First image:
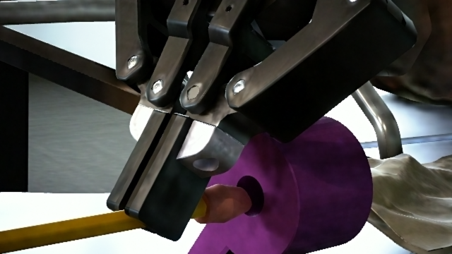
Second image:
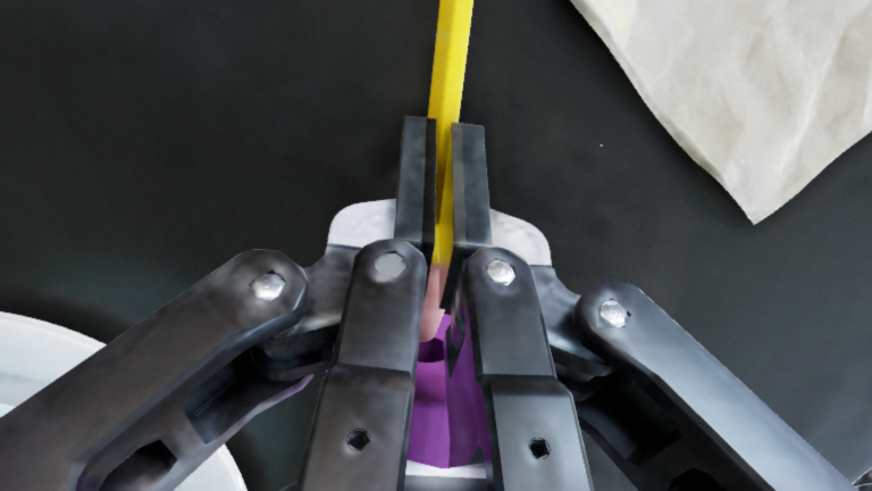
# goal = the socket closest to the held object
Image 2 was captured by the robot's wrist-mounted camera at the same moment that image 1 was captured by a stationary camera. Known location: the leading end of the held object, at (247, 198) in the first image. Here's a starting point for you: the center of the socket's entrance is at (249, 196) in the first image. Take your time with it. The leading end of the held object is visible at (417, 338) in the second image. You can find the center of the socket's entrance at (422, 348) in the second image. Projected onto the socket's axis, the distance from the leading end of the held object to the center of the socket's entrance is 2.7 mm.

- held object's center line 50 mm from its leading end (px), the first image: (135, 218)
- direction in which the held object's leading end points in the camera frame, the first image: [0.74, -0.10, 0.66]
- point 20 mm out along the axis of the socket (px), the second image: (431, 276)
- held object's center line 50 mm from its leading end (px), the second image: (440, 145)
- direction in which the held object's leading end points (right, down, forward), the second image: [-0.11, 0.95, 0.30]
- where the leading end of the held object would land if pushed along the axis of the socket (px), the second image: (416, 347)
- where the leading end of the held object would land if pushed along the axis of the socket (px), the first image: (252, 197)

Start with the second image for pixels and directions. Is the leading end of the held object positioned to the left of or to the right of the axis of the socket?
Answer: left

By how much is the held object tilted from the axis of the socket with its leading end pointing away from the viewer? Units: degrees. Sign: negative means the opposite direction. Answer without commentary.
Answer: 1
